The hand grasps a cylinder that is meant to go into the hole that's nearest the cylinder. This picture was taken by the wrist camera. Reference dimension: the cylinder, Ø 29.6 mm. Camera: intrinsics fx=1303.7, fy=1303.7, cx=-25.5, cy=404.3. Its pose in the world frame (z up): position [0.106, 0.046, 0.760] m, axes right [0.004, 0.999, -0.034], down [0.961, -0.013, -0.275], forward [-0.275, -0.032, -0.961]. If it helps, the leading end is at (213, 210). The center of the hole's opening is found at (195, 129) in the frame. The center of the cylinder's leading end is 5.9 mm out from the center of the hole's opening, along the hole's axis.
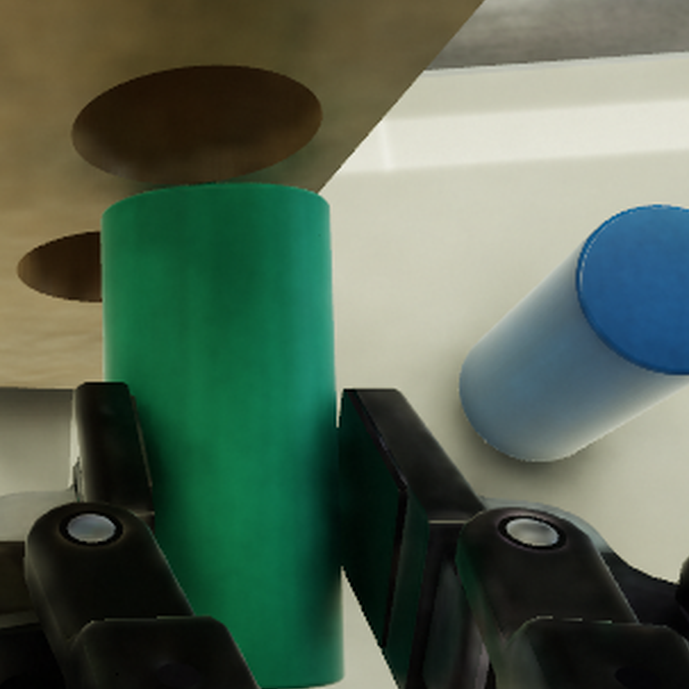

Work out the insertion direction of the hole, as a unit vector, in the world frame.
[-1.00, 0.00, 0.00]
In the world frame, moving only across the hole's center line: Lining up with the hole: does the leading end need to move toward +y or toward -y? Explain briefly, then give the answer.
Move to the right ≈ -1.8 mm, along [0.00, 0.99, 0.16]
Move away from the viewer ≈ -11.6 mm, along [0.00, 0.16, -0.99]
y: -1.8 × 0.99 + -11.6 × 0.16 = -3.6 mm
=> -y
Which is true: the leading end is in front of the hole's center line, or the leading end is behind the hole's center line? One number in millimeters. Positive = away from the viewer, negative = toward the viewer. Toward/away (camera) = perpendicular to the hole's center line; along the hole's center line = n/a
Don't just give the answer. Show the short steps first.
Leading end at (213, 210), hole at (195, 129)
Gap along the axis ≈ 5.9 mm
Pushed straight in, it lands at (211, 169)
Its miss has a component of 41.0 px away from the viewer
Scale that way ≈ 3.52 px/mm
Offset = 41.0 / 3.52 = 11.6 mm
=> 11.6
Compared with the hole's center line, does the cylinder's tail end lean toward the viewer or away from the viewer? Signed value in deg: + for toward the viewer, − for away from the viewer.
-11
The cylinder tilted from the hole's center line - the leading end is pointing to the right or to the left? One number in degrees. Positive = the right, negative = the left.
2
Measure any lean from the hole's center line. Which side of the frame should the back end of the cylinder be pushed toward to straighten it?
Right
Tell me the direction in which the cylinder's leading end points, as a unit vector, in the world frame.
[-0.98, 0.00, 0.19]
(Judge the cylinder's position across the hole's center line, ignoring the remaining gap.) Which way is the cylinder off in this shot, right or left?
It's off to the right.
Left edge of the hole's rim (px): (72, 141)
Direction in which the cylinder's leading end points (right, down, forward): [-0.01, -1.00, 0.09]
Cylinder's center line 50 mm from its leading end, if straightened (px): (236, 590)
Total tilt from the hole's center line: 11 deg
